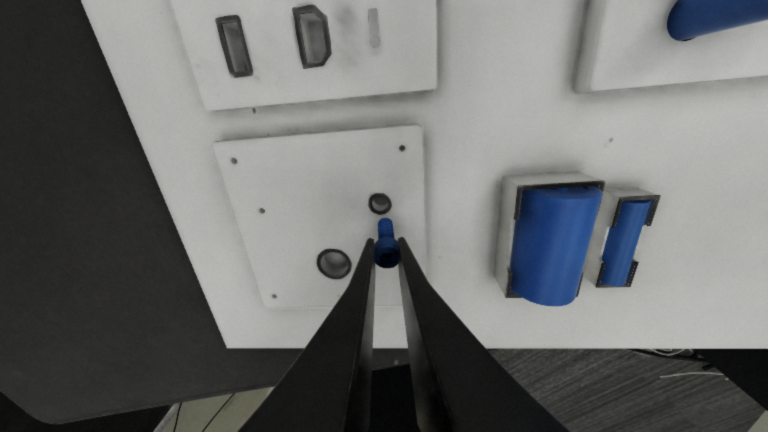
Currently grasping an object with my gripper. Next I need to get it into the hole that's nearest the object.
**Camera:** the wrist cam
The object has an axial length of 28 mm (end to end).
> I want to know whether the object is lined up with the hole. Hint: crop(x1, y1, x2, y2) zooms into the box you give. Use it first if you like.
crop(350, 180, 450, 280)
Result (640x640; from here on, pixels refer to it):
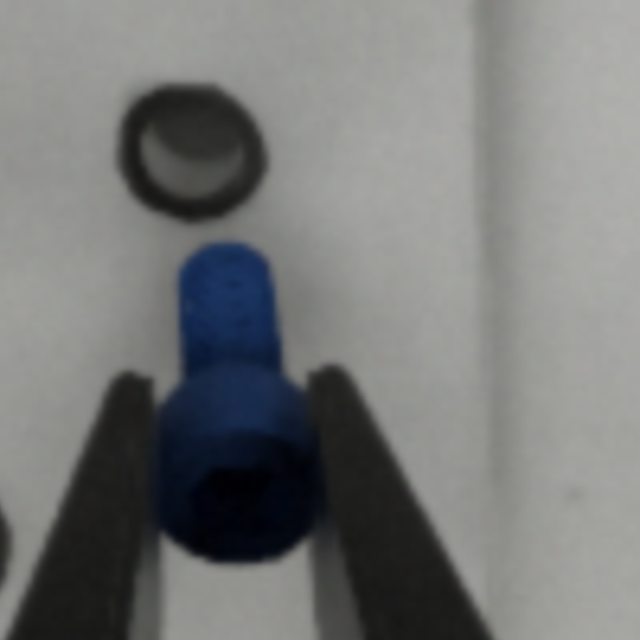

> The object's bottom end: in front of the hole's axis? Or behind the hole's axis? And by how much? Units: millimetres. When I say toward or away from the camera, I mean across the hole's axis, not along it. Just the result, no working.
8.7 mm behind

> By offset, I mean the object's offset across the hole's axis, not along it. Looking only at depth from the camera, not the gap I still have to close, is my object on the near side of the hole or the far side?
It's on the far side.

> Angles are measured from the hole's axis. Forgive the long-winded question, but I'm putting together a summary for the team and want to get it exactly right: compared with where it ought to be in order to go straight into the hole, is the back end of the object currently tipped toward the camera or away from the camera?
Away

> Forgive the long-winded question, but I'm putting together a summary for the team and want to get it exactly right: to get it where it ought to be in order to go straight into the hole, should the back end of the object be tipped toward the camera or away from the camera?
Toward

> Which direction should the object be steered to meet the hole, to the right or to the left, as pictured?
It should be steered to the left.

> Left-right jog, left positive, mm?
5.1 mm

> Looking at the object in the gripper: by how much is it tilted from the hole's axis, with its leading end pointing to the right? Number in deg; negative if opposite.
-7

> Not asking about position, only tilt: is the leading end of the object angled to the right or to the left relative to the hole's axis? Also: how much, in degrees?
7 deg left
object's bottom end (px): [225, 278]
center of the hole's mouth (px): [190, 153]
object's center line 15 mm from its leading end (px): [228, 383]
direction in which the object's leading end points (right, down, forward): [-0.01, -0.52, 0.85]
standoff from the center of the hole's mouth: 4.7 mm
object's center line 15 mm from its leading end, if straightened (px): [211, 357]
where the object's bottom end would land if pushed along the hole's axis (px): [229, 256]
